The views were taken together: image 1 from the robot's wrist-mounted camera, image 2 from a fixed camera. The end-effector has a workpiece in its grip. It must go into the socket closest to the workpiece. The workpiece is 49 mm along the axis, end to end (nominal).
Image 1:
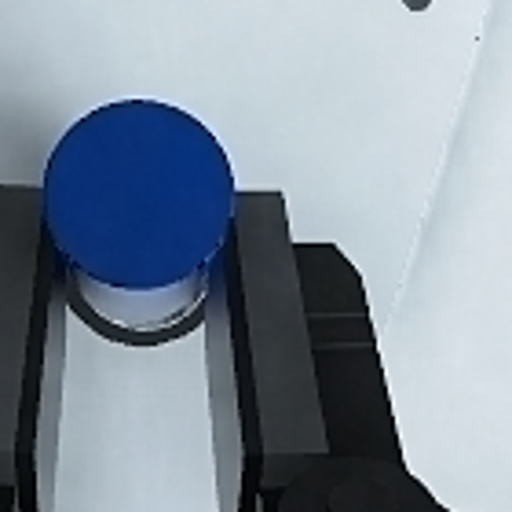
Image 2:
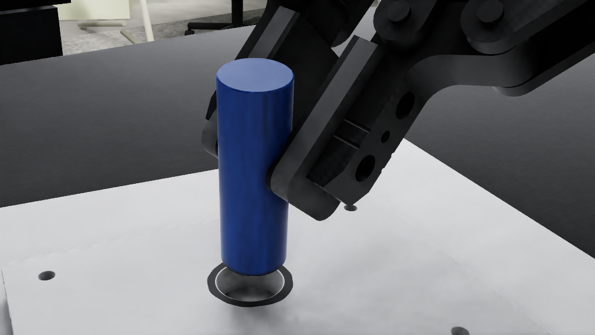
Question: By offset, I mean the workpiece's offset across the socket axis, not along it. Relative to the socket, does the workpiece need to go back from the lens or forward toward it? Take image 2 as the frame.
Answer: Back from the lens, 1.7 mm.
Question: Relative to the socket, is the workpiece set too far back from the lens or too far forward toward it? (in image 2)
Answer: Too far forward toward the lens, 1.7 mm.
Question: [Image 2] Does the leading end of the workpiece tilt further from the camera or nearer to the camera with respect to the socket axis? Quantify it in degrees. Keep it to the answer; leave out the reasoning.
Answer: 9 degrees further
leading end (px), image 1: (136, 257)
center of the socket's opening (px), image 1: (143, 261)
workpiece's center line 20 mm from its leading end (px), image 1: (137, 236)
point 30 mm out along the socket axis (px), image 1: (178, 261)
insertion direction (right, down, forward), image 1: [-0.18, 0.25, 0.95]
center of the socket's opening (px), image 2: (250, 280)
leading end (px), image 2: (253, 255)
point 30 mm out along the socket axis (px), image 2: (250, 173)
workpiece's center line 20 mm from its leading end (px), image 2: (254, 189)
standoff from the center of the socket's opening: 8.5 mm
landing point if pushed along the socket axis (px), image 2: (253, 284)
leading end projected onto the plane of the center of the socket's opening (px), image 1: (129, 257)
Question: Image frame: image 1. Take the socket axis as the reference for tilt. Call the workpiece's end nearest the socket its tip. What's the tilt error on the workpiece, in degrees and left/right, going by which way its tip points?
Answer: 6° right
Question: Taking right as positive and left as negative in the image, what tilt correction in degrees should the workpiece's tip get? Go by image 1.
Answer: -6°
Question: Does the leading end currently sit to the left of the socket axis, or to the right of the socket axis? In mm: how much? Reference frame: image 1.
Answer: 1.8 mm left
